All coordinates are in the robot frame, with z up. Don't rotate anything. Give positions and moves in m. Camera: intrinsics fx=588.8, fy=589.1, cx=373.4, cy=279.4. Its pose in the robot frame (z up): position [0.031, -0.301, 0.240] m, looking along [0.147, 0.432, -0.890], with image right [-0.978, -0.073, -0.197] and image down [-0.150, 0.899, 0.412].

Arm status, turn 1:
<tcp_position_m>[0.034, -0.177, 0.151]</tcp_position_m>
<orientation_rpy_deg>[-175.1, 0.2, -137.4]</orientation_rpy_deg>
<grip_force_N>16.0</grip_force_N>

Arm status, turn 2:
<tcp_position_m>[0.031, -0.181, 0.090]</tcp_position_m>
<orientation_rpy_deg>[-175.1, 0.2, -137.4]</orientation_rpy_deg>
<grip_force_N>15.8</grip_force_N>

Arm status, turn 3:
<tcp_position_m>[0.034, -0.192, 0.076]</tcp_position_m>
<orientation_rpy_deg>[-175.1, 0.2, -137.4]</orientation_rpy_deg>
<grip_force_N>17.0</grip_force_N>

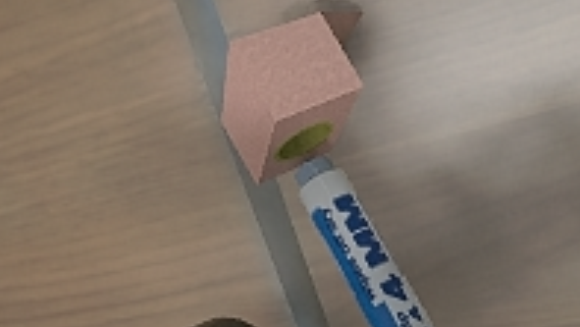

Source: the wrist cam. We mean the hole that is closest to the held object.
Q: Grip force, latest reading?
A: 17.0 N
